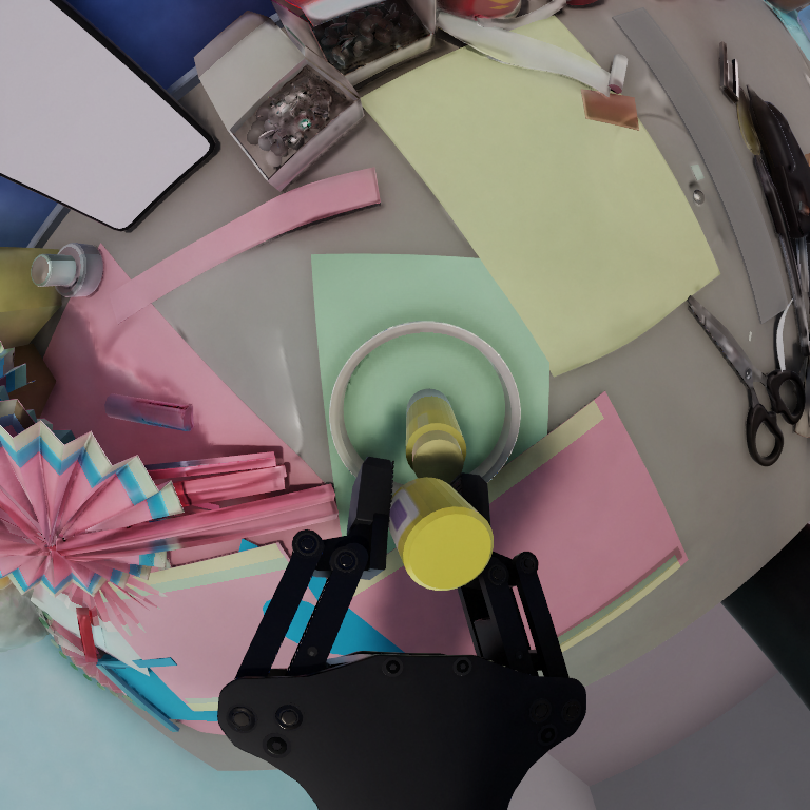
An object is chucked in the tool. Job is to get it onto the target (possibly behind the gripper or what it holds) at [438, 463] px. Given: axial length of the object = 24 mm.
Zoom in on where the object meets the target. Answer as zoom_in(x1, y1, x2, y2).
zoom_in(270, 380, 520, 630)
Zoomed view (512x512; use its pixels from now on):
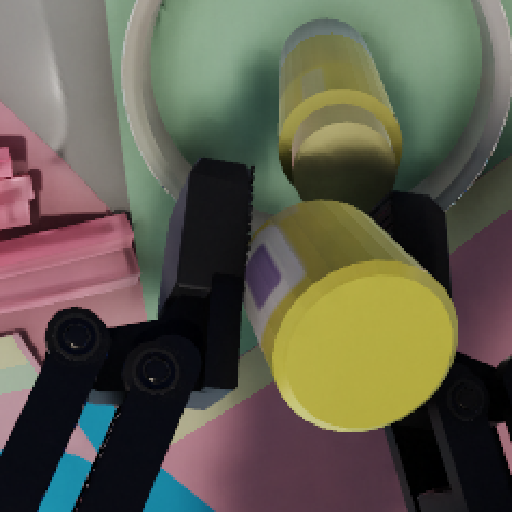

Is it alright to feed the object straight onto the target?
No. Tilt the object's rear end 13.1° to the left and 6.9° away from the viewer, pivoting on its leading end. Move the object 5.7 mm to the right and 4.7 mm toward the viewer. Then guide it straight on.
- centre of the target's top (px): [344, 171]
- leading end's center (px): [316, 274]
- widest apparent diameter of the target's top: 105 px
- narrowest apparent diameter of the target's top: 95 px
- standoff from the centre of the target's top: 22.2 mm
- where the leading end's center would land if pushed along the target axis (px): [311, 203]
